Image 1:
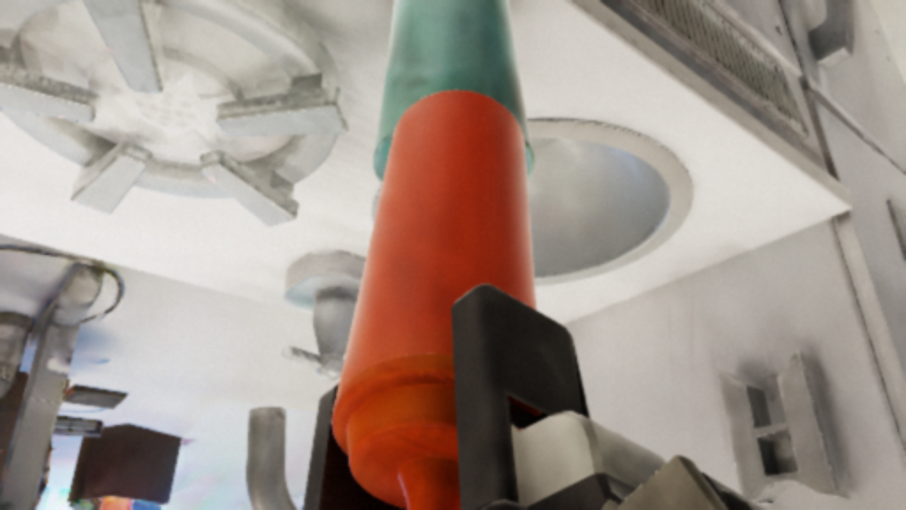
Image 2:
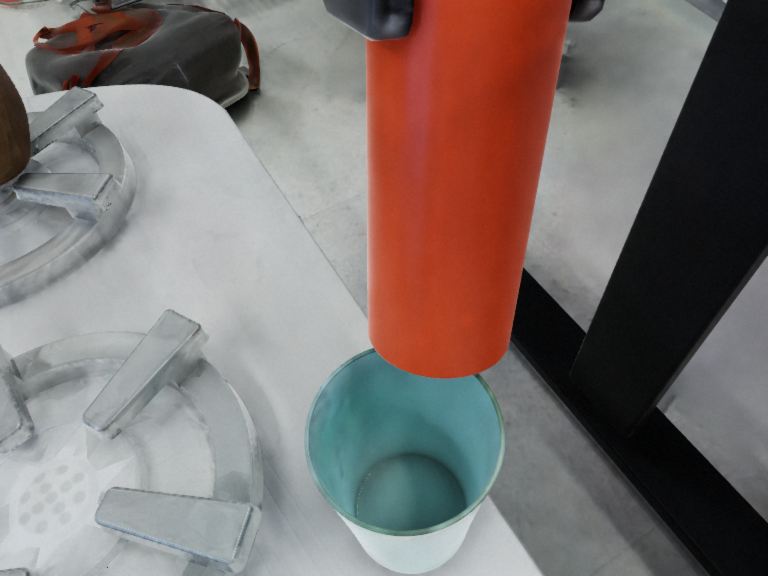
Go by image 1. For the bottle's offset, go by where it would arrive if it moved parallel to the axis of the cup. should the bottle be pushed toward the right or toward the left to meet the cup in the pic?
toward the left
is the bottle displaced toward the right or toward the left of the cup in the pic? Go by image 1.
toward the right
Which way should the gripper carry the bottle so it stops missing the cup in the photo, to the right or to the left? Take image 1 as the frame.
It should carry it to the left.
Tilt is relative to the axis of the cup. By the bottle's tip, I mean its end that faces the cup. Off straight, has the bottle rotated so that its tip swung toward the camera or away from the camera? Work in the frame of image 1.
Away from the camera
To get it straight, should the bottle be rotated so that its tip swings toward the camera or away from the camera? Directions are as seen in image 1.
Toward the camera
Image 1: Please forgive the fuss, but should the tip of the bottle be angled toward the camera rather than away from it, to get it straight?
Yes
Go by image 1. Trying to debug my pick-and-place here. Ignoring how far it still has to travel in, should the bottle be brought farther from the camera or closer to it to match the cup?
Farther
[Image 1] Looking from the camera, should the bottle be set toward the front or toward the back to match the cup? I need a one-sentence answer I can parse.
It should be set toward the back.
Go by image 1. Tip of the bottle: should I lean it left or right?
Left.
